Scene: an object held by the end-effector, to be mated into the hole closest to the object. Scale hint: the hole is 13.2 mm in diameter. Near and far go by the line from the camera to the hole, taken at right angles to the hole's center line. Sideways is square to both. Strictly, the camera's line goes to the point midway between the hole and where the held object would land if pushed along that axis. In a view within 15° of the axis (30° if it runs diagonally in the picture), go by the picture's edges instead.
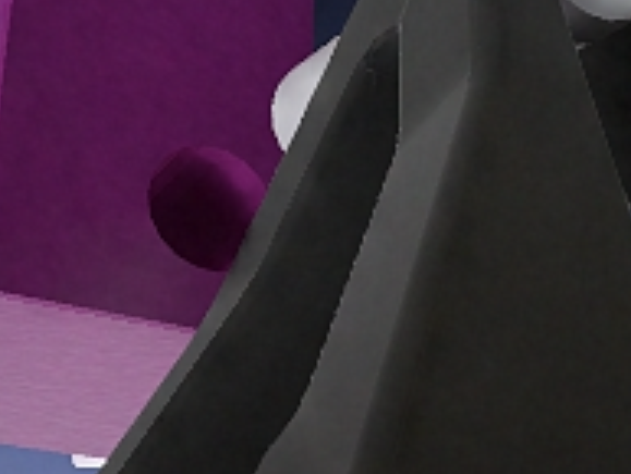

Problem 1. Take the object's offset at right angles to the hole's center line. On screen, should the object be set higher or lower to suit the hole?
higher

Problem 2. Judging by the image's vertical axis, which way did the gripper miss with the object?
Down

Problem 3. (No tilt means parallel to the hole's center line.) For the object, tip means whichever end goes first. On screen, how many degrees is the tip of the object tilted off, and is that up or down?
5.4°, up

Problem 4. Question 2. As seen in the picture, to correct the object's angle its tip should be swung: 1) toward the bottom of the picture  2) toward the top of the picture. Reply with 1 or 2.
1

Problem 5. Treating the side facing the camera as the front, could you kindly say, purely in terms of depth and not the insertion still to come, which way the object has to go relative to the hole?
Toward the front

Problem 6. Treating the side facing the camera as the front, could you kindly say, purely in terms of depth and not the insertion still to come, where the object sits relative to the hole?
Behind it

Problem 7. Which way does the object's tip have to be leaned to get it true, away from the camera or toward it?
Toward

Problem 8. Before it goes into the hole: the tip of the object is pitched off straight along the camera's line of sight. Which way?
Away from the lens

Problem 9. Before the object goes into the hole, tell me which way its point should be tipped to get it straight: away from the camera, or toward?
Toward
